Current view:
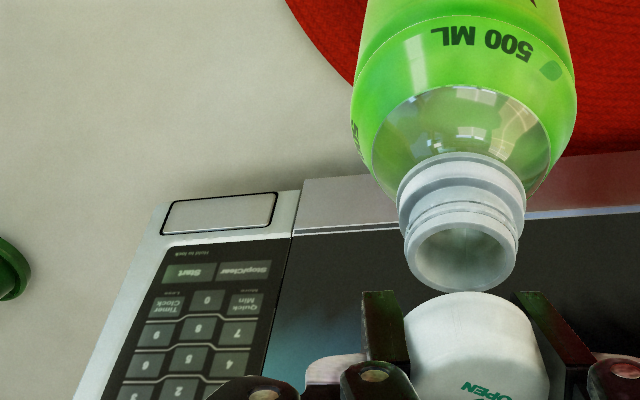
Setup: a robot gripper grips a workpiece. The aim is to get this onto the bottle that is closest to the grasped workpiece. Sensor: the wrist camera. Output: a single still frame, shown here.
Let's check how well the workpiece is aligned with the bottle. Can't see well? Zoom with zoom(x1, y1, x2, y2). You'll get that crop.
zoom(290, 70, 620, 400)
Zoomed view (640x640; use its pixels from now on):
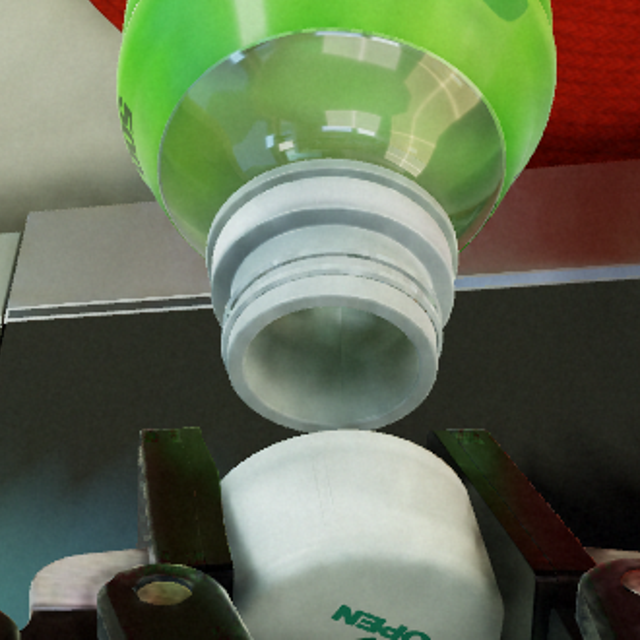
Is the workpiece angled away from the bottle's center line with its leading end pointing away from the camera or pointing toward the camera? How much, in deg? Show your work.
Leading end at (331, 527)
10 mm back along its center line: (346, 598)
If it were straight, that would be at (331, 606)
The difference has a component of 7.0 px toward the camera
At about 5.61 px/mm, that's 7.0 / 5.61 = 1.2 mm
Its back end leans asin(1.2 / 10) = 7° that way, so its leading end points away from the camera
Answer: Away, 7°
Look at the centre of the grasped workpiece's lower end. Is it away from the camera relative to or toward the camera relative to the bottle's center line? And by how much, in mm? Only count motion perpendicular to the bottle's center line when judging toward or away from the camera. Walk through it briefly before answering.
Leading end at (331, 527), bottle at (330, 369)
Gap along the axis ≈ 25.3 mm
Pushed straight on, it lands at (331, 357)
Its miss has a component of 11.4 px toward the camera
Scale that way ≈ 5.65 px/mm
Offset = 11.4 / 5.65 = 2.0 mm
Answer: Toward, 2.0 mm
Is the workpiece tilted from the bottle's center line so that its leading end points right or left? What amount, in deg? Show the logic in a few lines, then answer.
Leading end at (331, 527)
10 mm back along its center line: (346, 598)
If it were straight, that would be at (331, 606)
The difference has a component of 15.0 px right
At about 9.88 px/mm, that's 15.0 / 9.88 = 1.5 mm
Its back end leans asin(1.5 / 10) = 9° that way, so its leading end points left
Answer: Left, 9°
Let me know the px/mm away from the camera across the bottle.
5.6
